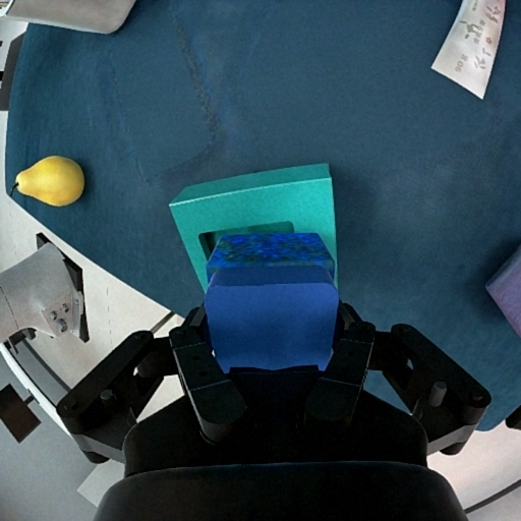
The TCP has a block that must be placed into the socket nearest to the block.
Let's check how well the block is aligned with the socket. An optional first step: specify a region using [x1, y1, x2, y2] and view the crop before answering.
[110, 140, 380, 410]
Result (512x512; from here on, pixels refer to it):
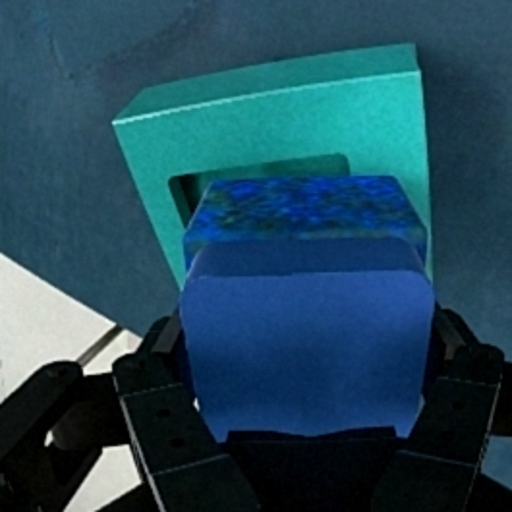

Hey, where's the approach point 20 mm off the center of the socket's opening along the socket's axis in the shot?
(265,275)

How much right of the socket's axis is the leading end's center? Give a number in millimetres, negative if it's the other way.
13

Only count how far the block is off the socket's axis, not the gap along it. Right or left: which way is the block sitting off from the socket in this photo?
right

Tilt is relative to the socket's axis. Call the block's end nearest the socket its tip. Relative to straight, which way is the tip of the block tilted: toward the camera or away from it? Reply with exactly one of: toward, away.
away

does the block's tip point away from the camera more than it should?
yes

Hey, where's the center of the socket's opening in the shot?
(272,240)

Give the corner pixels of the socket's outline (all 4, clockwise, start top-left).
(165,177), (346,152), (367,295), (215,307)

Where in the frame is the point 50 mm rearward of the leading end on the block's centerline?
(307,350)

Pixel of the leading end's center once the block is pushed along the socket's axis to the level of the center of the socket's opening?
(307,243)

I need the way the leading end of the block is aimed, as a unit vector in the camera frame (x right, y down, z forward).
[0.02, -0.41, 0.91]

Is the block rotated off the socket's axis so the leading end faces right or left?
left

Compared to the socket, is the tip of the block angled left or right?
Left.

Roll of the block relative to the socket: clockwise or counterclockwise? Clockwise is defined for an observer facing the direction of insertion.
clockwise

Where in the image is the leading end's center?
(305,263)
